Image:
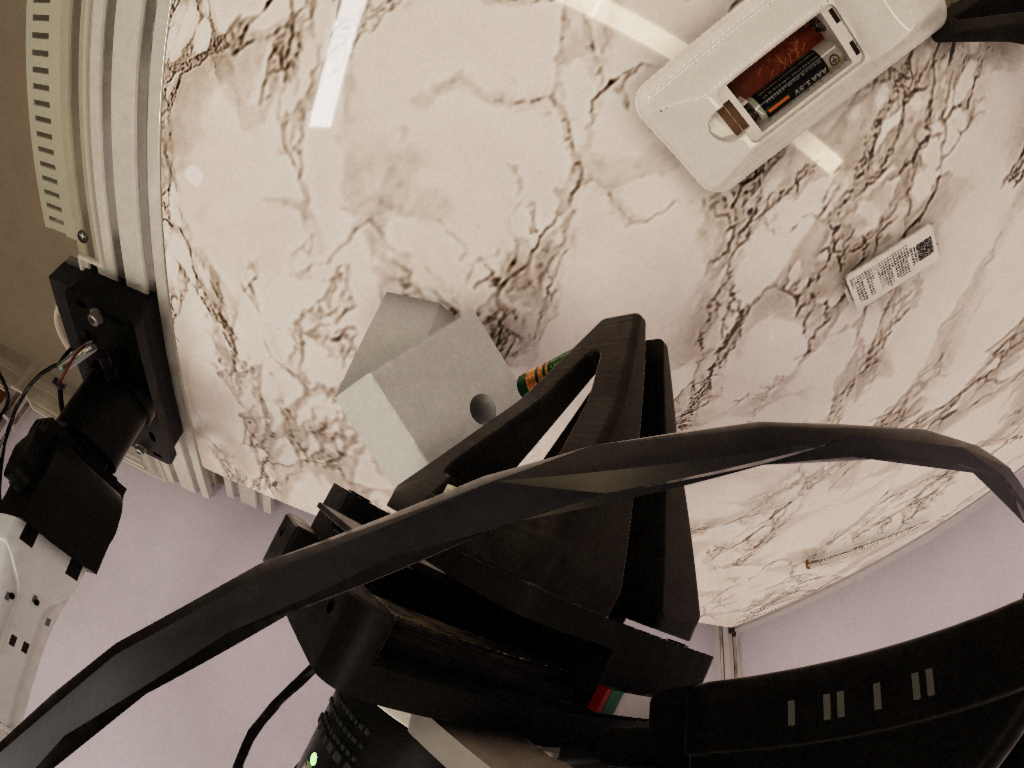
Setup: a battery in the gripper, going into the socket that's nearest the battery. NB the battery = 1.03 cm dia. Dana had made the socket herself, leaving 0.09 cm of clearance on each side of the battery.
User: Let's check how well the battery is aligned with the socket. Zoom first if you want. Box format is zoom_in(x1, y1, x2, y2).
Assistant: zoom_in(400, 310, 550, 460)
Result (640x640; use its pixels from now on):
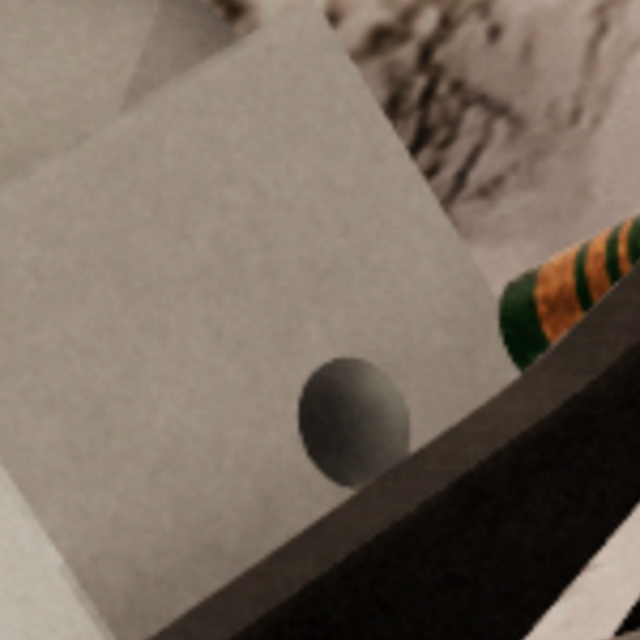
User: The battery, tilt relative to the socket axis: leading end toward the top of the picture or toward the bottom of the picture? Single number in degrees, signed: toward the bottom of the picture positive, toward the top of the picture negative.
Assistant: 5
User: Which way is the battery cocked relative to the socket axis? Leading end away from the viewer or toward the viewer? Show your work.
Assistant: Leading end at [534, 340]
10 mm back along its center line: [629, 294]
If it were straight, that would be at [617, 311]
The difference has a component of 19.0 px away from the viewer
At about 9.83 px/mm, that's 19.0 / 9.83 = 1.9 mm
Its tail end leans asin(1.9 / 10) = 11° that way, so its leading end points toward the viewer
Final answer: toward
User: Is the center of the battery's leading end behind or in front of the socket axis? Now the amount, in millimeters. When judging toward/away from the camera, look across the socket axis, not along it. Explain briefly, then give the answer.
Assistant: Leading end at [534, 340], socket at [355, 423]
Gap along the axis ≈ 29.3 mm
Pushed straight in, it lands at [331, 412]
Its miss has a component of 19.5 px toward the viewer
Scale that way ≈ 9.24 px/mm
Offset = 19.5 / 9.24 = 2.1 mm
Final answer: in front, 2.1 mm
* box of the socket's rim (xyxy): [297, 357, 411, 489]
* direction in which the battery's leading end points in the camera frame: [-0.69, 0.35, 0.63]
